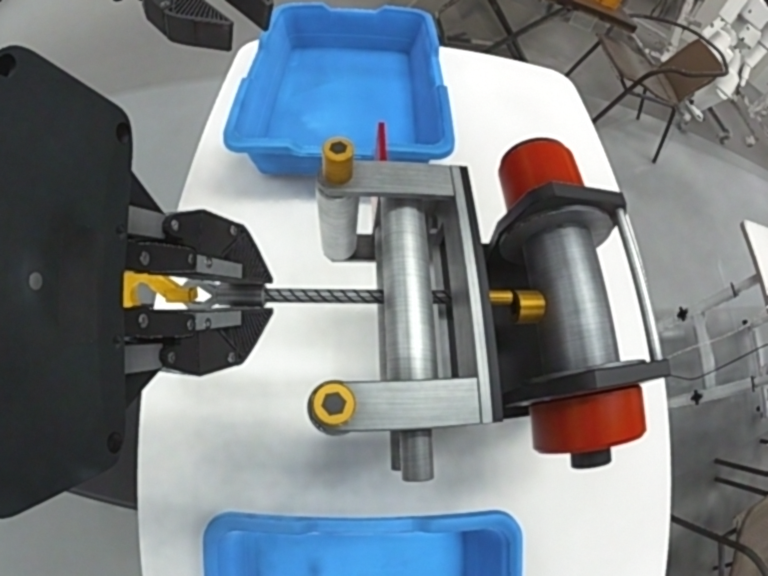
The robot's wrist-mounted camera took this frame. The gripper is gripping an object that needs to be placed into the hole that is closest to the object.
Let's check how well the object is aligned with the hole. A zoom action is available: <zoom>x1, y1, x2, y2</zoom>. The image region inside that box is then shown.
<zoom>470, 260, 570, 360</zoom>
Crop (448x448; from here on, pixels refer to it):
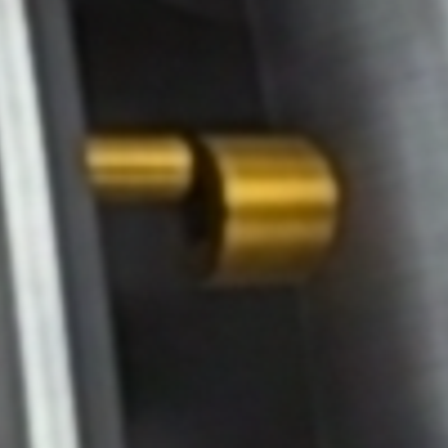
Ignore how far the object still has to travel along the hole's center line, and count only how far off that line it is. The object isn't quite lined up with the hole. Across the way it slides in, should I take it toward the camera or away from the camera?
away
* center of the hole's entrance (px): (194,211)
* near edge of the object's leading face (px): (193,167)
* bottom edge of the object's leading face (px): (180,198)
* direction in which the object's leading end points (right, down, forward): [0.99, 0.01, 0.10]
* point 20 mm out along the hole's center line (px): (59,213)
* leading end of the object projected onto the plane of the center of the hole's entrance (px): (209,168)
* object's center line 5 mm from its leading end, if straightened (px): (146,168)
